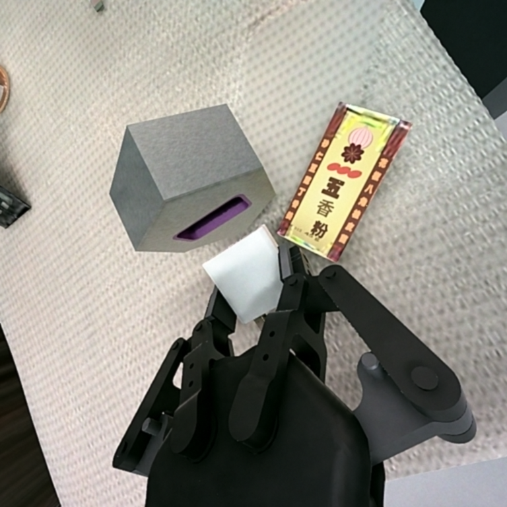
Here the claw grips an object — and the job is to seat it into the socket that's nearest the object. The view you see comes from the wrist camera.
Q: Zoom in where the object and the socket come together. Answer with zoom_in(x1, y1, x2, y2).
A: zoom_in(130, 160, 310, 340)
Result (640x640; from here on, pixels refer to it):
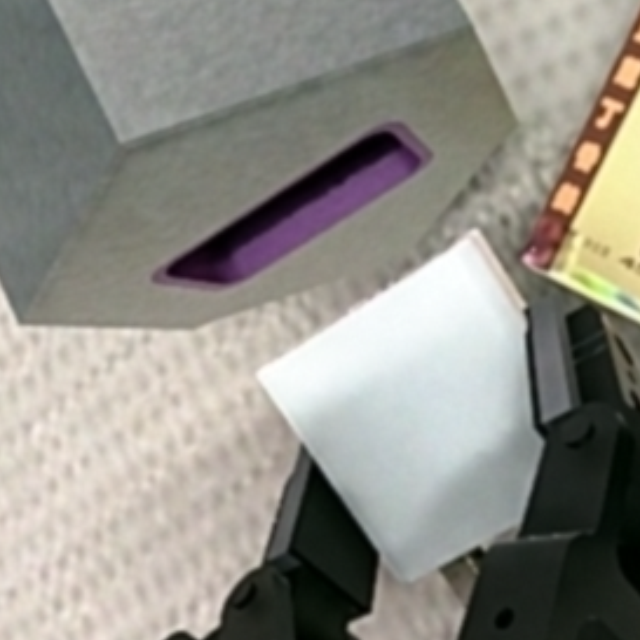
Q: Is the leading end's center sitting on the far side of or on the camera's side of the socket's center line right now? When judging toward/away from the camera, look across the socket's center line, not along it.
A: Far side
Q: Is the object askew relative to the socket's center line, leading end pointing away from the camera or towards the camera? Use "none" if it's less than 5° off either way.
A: Towards
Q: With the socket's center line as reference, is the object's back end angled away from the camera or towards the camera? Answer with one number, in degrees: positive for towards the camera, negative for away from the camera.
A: -14
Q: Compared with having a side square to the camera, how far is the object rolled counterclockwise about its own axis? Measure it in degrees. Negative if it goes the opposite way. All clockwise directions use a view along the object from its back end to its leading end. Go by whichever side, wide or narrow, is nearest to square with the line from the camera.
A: +14
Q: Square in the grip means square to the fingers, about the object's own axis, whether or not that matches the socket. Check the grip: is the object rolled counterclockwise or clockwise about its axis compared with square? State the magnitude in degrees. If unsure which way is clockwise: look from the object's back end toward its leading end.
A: Clockwise, 10°
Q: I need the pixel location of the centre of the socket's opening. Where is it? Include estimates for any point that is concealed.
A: [298, 216]
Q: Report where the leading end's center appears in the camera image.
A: [369, 297]
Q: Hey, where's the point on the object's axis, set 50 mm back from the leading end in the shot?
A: [503, 500]
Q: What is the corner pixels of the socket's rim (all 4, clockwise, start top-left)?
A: [153, 275], [384, 124], [427, 164], [233, 286]
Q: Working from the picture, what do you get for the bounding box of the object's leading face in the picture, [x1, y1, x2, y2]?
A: [248, 225, 478, 379]
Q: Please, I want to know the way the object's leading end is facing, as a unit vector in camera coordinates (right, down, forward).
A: [-0.54, -0.83, -0.12]
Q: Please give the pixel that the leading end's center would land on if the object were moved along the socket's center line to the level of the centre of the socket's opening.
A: [323, 209]
